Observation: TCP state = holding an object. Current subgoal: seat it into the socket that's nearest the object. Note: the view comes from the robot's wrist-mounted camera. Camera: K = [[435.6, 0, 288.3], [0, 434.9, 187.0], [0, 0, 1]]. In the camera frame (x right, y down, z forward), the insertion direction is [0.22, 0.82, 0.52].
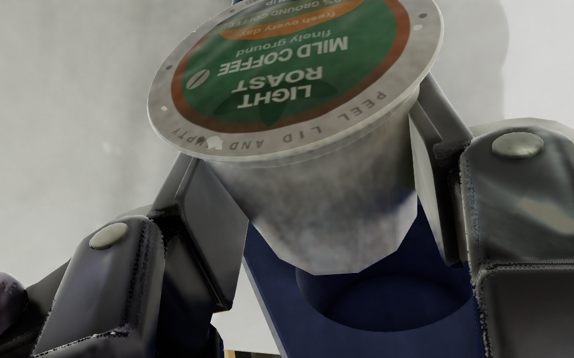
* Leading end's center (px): (338, 209)
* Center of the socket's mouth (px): (384, 256)
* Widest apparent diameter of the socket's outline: 189 px
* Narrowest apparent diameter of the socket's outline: 129 px
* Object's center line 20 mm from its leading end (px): (318, 152)
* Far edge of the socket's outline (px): (372, 204)
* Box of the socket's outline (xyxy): [295, 202, 484, 332]
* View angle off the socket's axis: 47.5 deg
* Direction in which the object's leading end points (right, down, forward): [0.28, 0.64, 0.72]
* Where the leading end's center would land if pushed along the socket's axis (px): (344, 240)
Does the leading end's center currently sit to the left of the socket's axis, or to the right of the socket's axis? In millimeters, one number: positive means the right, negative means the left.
-9
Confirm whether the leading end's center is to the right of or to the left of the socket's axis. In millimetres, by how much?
9 mm left
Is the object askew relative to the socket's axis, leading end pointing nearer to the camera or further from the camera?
Further
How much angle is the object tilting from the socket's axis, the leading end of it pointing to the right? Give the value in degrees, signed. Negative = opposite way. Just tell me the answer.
3.6
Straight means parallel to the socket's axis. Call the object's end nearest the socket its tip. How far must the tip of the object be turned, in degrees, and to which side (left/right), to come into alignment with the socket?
3.6 degrees, left
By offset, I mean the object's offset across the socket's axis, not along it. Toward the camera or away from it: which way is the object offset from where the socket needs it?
Away
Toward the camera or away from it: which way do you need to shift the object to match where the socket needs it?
Toward
